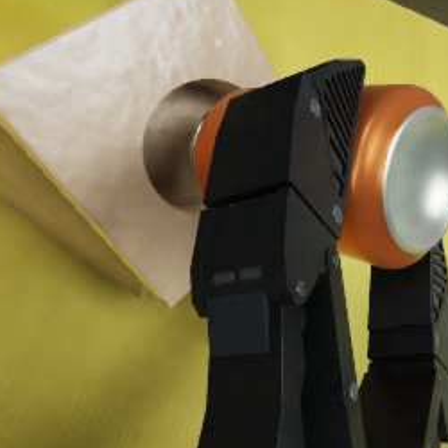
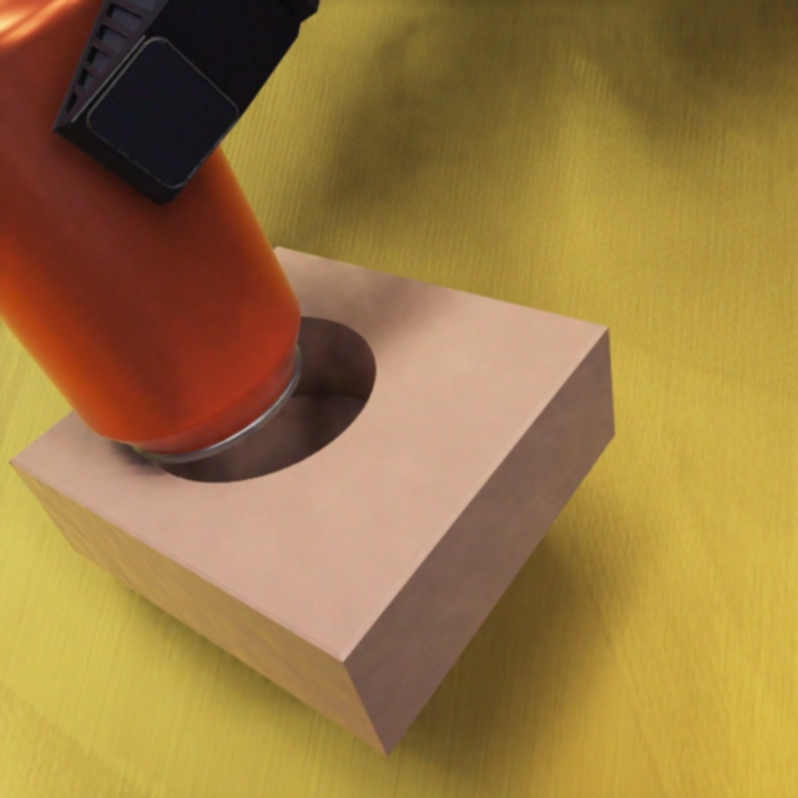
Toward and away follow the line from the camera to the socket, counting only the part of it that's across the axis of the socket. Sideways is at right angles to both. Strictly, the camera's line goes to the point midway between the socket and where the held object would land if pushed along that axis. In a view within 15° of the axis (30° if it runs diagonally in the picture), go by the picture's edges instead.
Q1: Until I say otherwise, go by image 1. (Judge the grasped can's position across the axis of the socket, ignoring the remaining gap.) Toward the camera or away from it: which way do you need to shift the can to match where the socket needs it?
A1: Toward
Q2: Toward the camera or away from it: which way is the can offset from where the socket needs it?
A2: Away
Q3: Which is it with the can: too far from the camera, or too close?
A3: Too far from the camera, 11.5 mm.
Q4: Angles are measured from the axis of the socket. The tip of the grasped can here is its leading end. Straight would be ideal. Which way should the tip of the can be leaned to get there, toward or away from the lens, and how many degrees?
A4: Away from the lens, 7°
